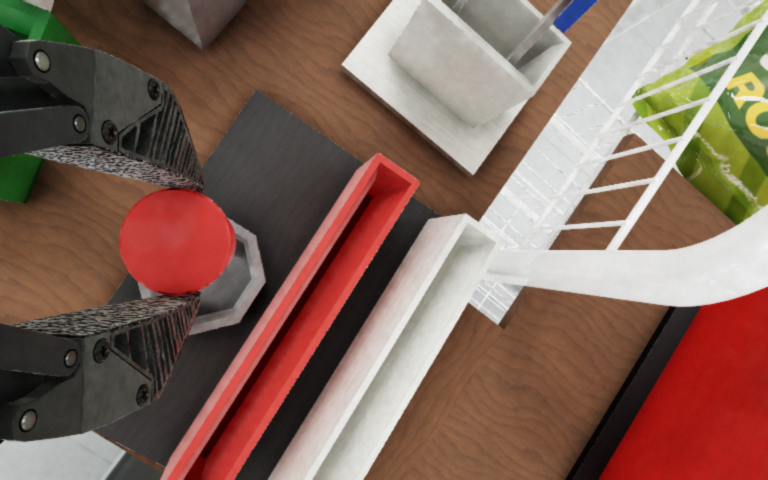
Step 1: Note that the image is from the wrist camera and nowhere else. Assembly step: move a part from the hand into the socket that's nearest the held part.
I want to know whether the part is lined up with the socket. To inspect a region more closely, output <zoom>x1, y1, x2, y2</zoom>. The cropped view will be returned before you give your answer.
<zoom>90, 130, 370, 410</zoom>
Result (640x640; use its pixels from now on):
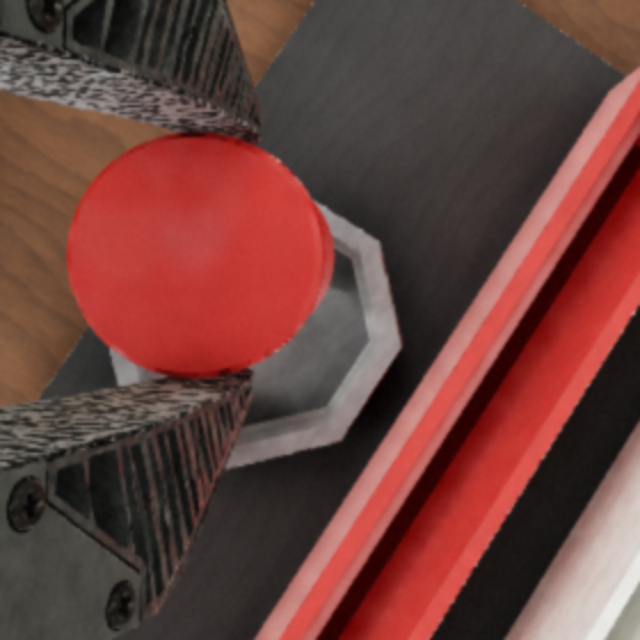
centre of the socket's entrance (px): x=254, y=323
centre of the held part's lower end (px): x=248, y=256
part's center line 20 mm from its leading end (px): x=218, y=255
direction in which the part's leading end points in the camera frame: [-0.10, 0.01, 0.99]
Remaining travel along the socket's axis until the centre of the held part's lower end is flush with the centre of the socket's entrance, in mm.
Hard to tell when looking along the axis: roughly 0 to 23 mm. A look from the side would settle it.
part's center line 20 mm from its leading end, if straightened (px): x=233, y=255
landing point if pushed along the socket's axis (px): x=255, y=256
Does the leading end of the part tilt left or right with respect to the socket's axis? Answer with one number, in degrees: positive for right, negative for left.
7
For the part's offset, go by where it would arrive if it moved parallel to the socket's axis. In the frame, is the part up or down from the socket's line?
It's up from the line in the frame.
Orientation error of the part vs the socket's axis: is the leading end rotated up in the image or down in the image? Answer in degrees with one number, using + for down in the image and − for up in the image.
0
